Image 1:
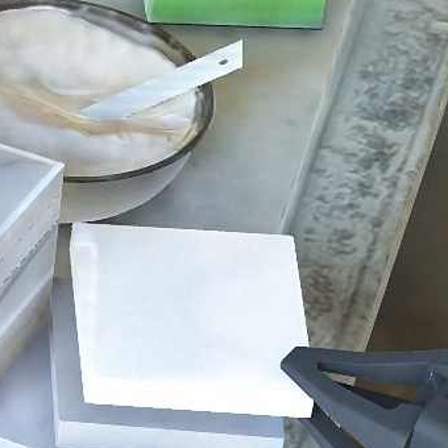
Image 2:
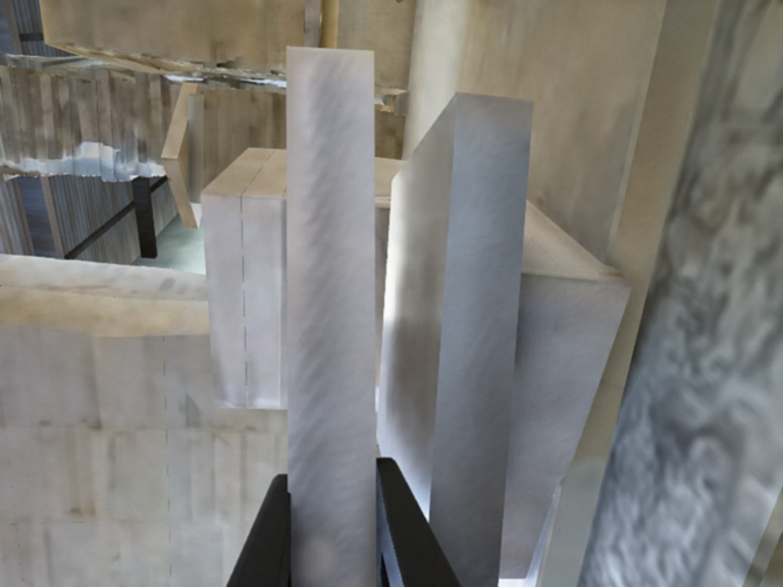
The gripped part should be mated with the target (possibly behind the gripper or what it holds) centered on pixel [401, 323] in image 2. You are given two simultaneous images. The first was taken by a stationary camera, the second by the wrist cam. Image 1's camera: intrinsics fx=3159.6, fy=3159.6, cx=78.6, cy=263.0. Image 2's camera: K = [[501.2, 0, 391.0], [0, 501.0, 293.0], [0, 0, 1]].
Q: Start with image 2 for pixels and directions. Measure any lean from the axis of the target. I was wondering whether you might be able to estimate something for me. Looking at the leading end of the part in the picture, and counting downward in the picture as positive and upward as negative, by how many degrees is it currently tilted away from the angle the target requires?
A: -4°
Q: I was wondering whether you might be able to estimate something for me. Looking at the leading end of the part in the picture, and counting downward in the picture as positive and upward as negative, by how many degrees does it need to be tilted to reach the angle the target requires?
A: +4°
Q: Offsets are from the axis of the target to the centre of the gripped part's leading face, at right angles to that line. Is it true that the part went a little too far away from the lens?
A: No
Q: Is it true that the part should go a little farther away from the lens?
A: Yes
